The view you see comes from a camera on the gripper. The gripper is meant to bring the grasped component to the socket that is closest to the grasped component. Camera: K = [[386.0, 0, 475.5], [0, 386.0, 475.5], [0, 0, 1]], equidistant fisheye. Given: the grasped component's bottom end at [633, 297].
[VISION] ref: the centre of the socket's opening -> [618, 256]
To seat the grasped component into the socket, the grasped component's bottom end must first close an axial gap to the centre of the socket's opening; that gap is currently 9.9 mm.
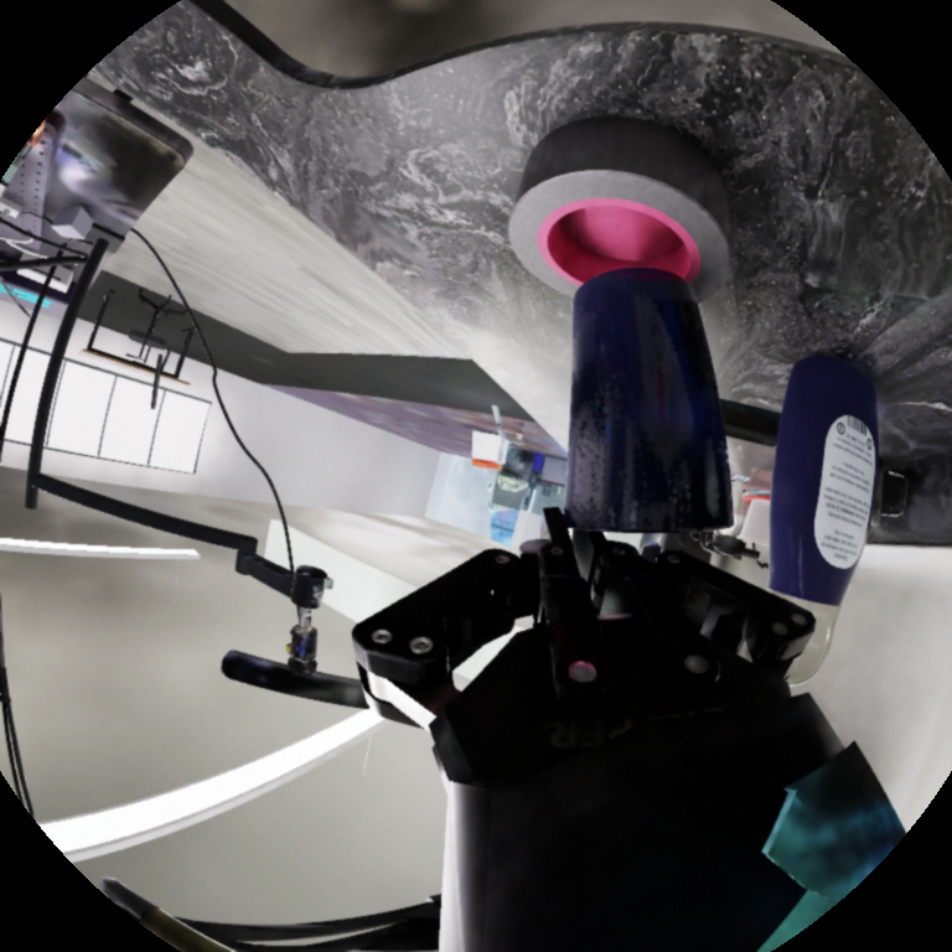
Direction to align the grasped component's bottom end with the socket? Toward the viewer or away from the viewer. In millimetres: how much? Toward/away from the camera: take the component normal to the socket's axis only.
toward, 18.5 mm
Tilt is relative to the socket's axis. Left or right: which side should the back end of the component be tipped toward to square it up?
Left
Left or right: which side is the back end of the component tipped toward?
Right
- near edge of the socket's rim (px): [621, 207]
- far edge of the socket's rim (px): [615, 293]
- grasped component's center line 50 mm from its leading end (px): [644, 396]
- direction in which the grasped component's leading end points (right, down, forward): [0.01, -1.00, 0.05]
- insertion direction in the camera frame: [0.25, -0.97, 0.03]
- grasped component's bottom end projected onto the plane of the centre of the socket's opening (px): [635, 281]
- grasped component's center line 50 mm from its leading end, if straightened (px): [619, 392]
